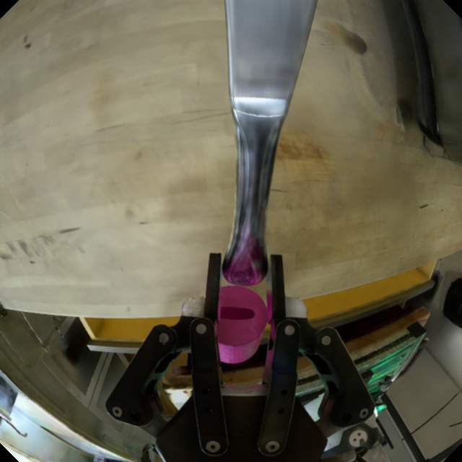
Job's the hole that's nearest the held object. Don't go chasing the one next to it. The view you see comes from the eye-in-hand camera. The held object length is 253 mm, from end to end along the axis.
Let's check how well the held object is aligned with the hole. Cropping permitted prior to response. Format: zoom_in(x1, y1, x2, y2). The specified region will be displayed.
zoom_in(100, 130, 370, 400)
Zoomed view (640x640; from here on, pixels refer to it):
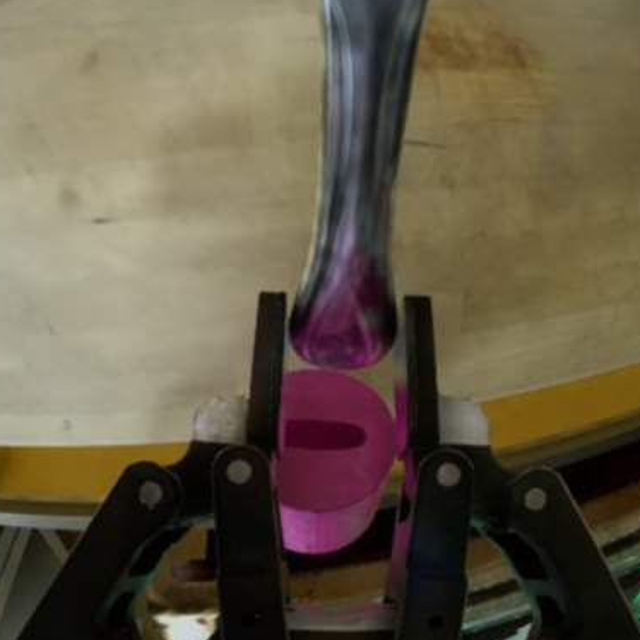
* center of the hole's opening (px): (315, 434)
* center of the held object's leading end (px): (338, 363)
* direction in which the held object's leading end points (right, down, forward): [0.01, 0.56, 0.83]
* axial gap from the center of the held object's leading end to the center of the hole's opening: 21 mm
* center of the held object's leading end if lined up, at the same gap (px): (316, 401)
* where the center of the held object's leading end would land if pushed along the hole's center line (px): (335, 400)
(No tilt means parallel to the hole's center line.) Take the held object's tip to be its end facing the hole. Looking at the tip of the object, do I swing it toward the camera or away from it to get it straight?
Toward
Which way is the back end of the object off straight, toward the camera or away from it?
Toward the camera, by 14°.
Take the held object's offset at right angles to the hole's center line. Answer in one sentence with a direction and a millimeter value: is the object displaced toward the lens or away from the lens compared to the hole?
It is displaced 13 mm away from the lens.
